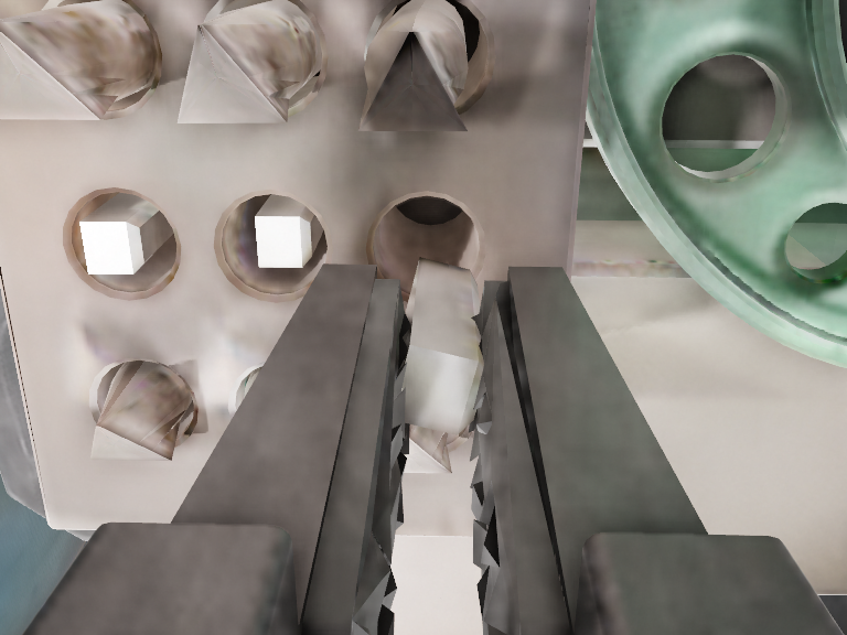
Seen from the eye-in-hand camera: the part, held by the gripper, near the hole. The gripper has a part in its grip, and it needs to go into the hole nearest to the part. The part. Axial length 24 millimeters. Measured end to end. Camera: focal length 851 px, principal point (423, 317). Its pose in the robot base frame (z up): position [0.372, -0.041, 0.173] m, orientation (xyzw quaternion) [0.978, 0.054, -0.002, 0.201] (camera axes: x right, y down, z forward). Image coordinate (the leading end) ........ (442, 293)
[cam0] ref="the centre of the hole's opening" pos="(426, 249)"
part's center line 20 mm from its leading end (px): (440, 372)
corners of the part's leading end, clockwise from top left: (419, 257), (479, 271), (463, 328), (405, 314)
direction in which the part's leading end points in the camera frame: [0.03, -0.33, 0.94]
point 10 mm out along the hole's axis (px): (423, 281)
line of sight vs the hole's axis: 18.6°
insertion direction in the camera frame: [0.02, -0.39, 0.92]
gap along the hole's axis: 12.0 mm
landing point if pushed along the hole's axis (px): (442, 253)
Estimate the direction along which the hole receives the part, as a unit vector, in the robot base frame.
[0.00, 0.00, -1.00]
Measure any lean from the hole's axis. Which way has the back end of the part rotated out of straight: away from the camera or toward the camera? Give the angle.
Toward the camera, 4.0°
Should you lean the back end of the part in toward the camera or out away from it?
away
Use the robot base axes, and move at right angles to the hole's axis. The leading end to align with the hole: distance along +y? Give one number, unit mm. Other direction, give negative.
+0.3
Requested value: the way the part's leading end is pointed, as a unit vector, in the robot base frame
[0.01, -0.07, -1.00]
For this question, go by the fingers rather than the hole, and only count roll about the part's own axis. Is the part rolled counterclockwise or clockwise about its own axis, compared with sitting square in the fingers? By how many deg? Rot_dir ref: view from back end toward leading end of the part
clockwise, 13.5°
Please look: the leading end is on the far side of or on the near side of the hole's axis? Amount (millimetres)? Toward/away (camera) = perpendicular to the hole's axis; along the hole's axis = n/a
far side, 0.4 mm
